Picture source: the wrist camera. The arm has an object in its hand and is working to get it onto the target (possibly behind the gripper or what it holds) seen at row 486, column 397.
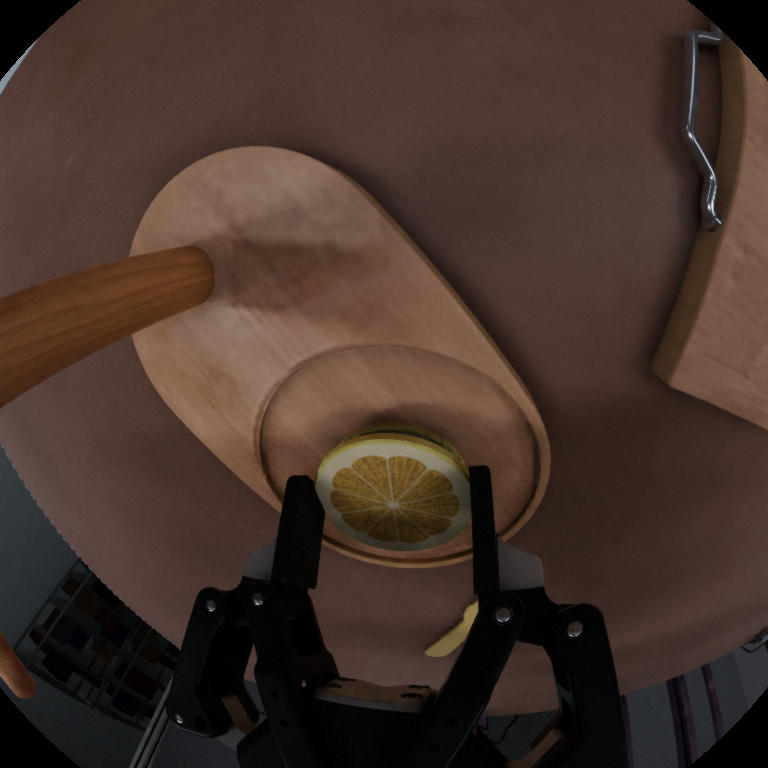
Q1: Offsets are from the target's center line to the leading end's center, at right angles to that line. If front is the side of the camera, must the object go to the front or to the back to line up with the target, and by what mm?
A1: To the back, 8.9 mm.

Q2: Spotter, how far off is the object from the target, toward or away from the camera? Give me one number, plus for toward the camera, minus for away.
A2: +8.9 mm

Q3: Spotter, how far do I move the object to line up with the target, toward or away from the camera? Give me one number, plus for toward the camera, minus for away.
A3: -8.9 mm
